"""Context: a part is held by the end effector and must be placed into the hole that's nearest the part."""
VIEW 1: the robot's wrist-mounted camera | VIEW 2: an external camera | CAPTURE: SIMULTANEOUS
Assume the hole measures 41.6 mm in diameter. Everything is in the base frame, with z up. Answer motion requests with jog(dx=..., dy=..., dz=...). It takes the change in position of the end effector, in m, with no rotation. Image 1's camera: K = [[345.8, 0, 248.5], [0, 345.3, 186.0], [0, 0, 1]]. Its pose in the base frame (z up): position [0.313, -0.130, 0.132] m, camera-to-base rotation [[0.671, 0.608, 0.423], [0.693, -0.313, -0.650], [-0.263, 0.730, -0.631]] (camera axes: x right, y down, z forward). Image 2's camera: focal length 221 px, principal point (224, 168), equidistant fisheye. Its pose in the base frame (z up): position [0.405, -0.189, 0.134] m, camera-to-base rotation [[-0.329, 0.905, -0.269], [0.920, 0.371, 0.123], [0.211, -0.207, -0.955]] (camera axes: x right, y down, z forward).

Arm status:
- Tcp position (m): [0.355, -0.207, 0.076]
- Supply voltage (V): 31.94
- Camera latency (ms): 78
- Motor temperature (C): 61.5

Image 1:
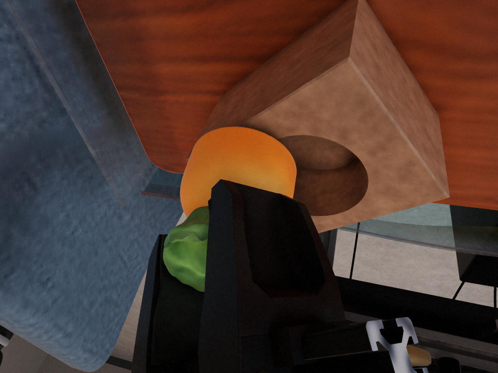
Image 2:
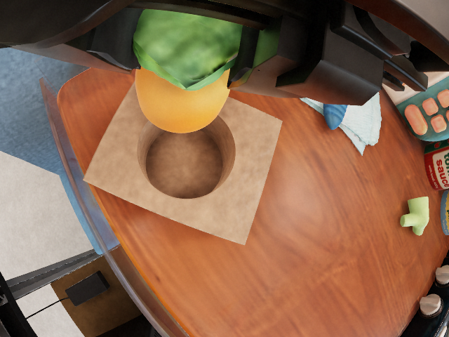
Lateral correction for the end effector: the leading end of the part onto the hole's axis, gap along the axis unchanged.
jog(dx=0.020, dy=0.012, dz=0.000)
